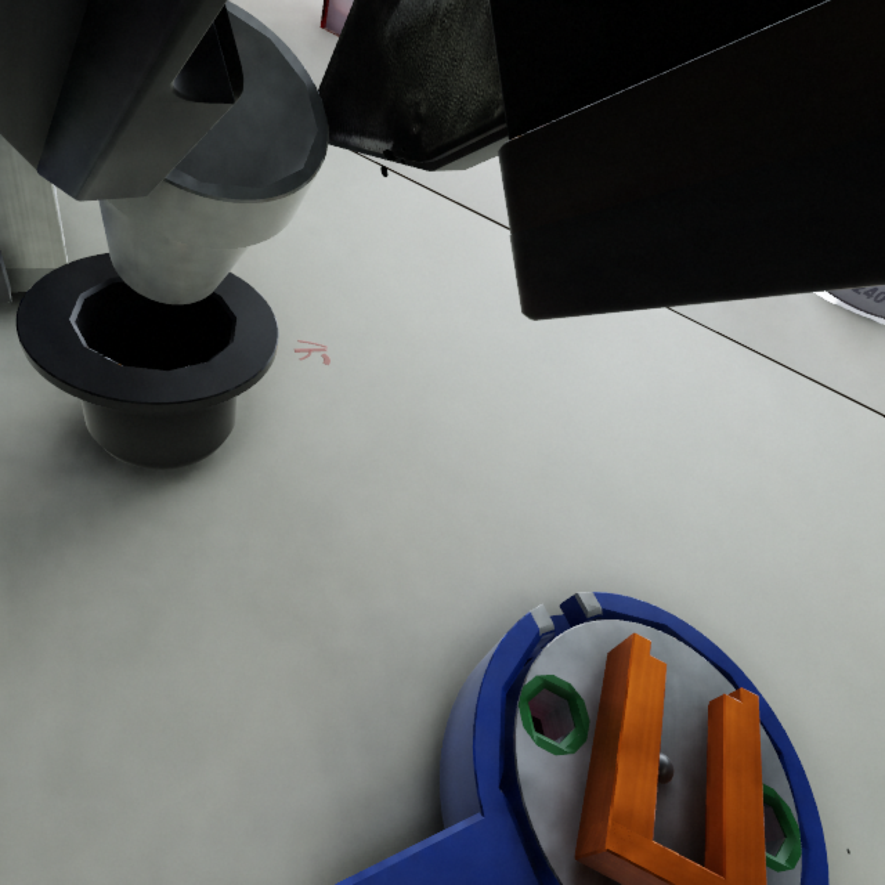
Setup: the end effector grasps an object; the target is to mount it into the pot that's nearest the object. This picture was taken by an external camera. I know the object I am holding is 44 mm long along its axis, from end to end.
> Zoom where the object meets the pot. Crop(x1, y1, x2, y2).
crop(0, 0, 430, 430)
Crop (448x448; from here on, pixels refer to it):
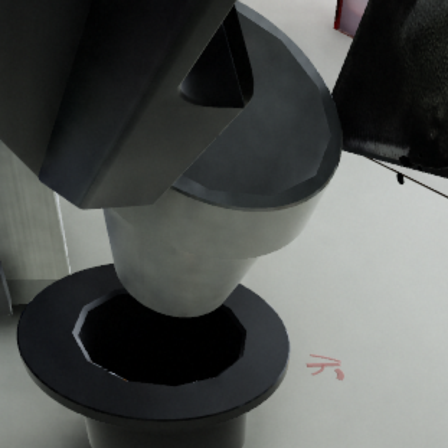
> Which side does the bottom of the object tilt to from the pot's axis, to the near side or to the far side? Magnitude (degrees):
26.0 degrees to the far side
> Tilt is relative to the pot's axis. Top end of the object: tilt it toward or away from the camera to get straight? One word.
away
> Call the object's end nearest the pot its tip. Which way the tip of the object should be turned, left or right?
It should be turned to the right.
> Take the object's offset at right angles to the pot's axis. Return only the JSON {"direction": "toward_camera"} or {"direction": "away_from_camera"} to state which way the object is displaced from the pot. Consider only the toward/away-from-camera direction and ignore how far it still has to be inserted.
{"direction": "toward_camera"}
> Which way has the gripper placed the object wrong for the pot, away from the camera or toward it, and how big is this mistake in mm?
Toward the camera, 1 mm.
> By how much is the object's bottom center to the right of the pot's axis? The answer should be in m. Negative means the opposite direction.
0.002
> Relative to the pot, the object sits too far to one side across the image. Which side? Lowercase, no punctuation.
right
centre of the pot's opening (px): [164, 331]
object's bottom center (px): [175, 268]
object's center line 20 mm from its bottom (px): [191, 204]
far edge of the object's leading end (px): [176, 220]
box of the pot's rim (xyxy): [78, 287, 243, 383]
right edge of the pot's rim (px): [243, 334]
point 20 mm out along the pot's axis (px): [159, 244]
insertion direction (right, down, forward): [-0.30, 0.64, 0.71]
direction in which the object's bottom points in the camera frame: [-0.51, 0.25, 0.82]
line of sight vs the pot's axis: 50.8 degrees
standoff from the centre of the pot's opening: 0.016 m
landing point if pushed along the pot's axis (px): [178, 336]
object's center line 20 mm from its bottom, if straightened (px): [170, 162]
